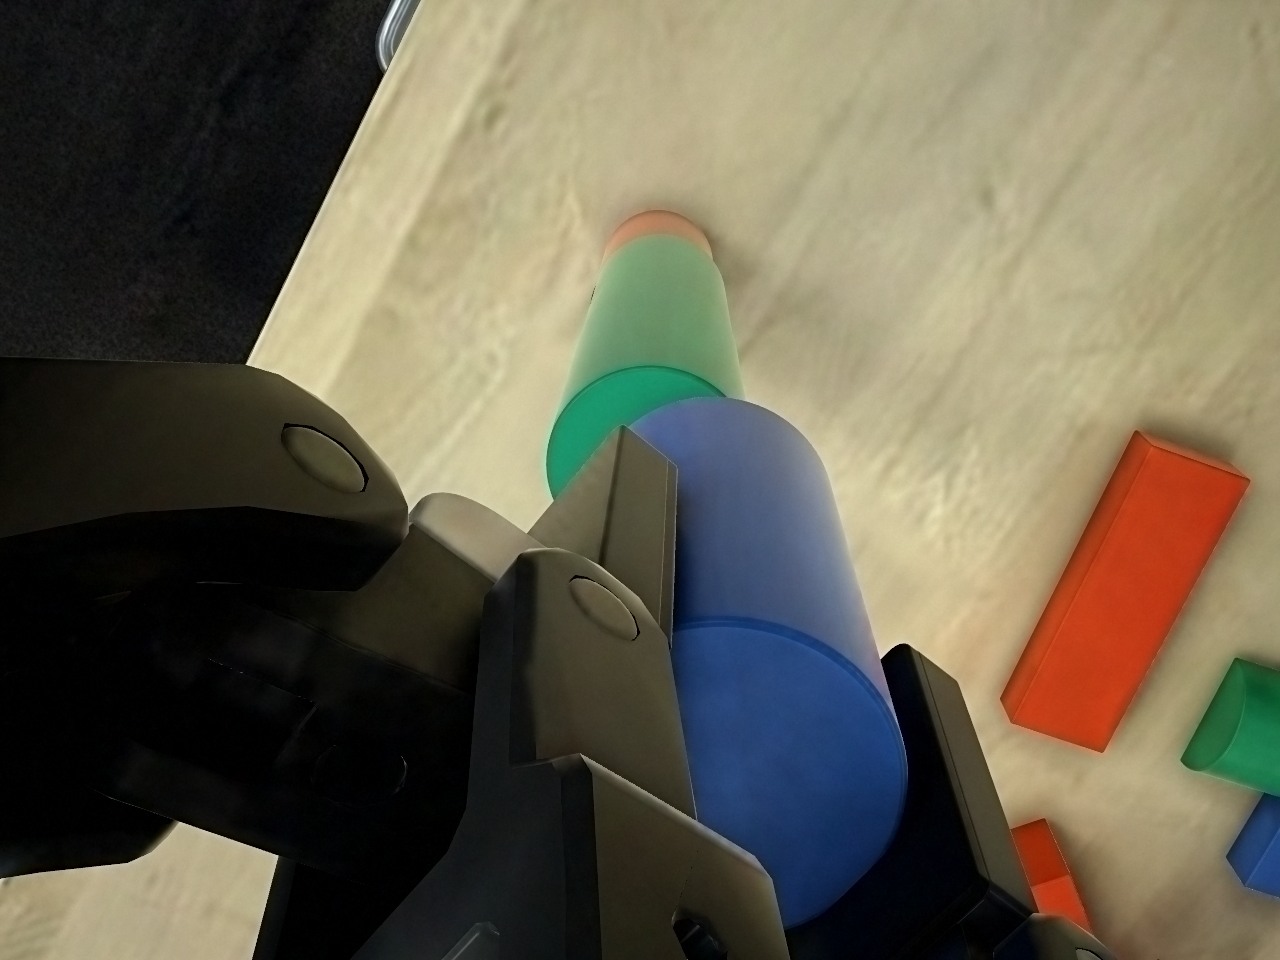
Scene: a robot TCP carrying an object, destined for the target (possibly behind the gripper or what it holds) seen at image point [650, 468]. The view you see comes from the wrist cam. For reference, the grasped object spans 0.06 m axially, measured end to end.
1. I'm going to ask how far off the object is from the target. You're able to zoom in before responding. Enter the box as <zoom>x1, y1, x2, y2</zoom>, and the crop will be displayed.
<zoom>360, 220, 1100, 960</zoom>
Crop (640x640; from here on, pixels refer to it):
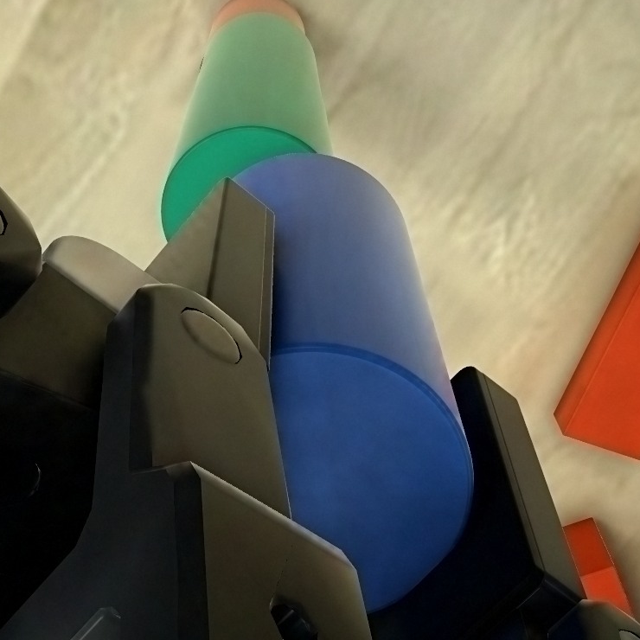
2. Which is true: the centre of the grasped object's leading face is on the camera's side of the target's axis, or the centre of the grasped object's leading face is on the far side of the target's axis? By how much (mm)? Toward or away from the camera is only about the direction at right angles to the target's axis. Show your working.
Leading end at [303, 252], target at [251, 215]
Gap along the axis ≈ 25.6 mm
Pushed straight on, it lands at [299, 194]
Its miss has a component of 20.5 px towards the camera
Scale that way ≈ 5.88 px/mm
Offset = 20.5 / 5.88 = 3.5 mm
Answer: camera's side, 3.5 mm
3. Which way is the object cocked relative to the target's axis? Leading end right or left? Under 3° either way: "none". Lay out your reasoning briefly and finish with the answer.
Leading end at [303, 252]
50 mm back along its center line: [309, 437]
If it were straight, that would be at [314, 438]
The difference has a component of 5.1 px left
At about 10.19 px/mm, that's 5.1 / 10.19 = 0.5 mm
Its tail end leans asin(0.5 / 50) = 1° that way, so its leading end points right
Answer: none
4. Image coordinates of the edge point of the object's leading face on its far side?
[302, 348]
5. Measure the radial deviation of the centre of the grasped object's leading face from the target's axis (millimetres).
8.5 mm
